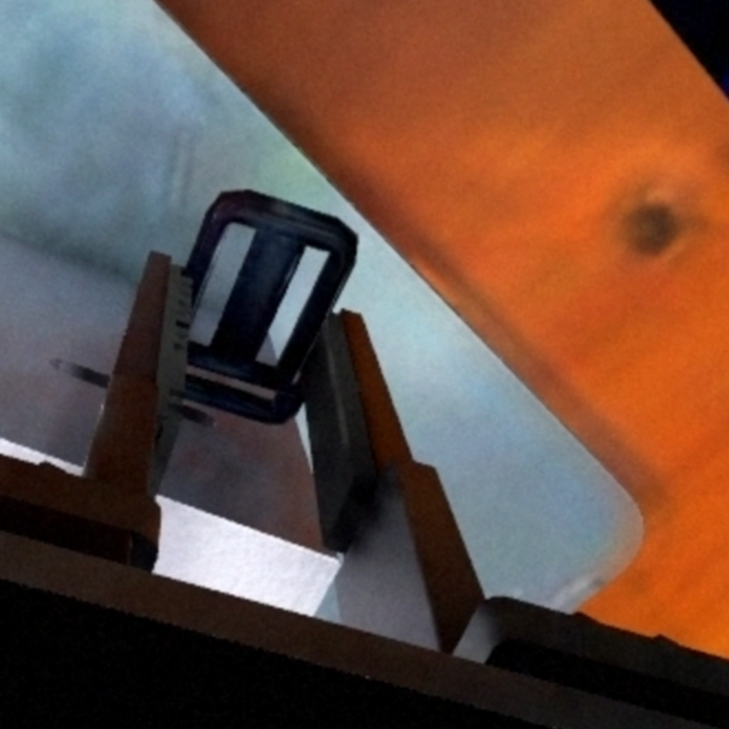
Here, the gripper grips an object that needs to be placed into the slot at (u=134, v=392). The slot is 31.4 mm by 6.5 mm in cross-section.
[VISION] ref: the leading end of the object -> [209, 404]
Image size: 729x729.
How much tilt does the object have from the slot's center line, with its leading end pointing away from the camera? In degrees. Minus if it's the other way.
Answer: 25
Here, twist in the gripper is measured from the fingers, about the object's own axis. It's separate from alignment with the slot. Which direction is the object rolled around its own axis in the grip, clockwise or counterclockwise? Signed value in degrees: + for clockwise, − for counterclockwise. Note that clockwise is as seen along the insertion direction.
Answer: 1
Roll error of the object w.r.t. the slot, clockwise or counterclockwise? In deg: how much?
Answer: clockwise, 2 deg
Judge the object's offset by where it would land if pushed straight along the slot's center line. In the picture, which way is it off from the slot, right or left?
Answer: right
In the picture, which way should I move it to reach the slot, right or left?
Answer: left
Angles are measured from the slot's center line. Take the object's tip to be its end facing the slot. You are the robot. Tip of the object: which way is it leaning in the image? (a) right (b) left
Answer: a
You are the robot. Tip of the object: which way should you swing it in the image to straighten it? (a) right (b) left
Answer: b
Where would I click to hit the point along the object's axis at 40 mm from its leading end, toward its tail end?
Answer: [285, 227]
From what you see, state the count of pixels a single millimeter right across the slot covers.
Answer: 5.7
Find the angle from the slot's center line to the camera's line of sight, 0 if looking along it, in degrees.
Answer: 70 deg
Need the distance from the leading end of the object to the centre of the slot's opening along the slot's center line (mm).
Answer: 3.6 mm
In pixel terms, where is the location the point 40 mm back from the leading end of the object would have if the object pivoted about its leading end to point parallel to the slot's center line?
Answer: [306, 192]
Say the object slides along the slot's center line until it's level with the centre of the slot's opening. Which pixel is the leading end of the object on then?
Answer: [201, 421]
